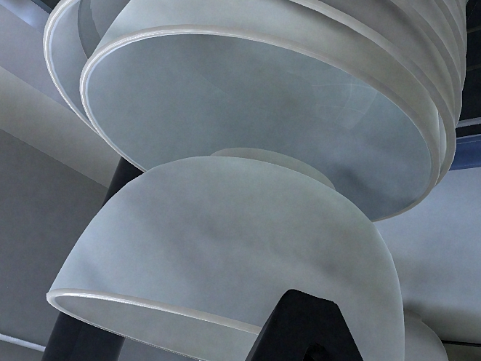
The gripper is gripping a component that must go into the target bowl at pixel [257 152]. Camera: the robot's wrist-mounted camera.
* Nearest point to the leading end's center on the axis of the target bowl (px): (256, 156)
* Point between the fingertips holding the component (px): (307, 305)
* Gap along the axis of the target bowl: 1.5 mm

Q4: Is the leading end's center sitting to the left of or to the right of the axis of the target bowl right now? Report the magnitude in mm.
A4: Right, 7.2 mm

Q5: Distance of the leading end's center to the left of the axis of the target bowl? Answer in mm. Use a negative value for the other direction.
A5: -7.2
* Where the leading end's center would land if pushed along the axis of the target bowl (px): (271, 179)
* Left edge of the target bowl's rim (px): (92, 104)

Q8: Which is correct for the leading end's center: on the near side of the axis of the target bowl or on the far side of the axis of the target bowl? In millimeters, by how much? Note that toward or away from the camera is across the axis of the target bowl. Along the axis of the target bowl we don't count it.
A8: Far side, 18.0 mm

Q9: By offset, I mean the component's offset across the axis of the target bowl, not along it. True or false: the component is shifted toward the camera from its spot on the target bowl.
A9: False
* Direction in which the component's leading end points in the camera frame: [0.24, -0.90, 0.37]

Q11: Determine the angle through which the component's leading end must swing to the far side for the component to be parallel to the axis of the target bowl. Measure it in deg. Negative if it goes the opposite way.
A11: -0.2
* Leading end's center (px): (270, 182)
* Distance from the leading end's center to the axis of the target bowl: 19.4 mm
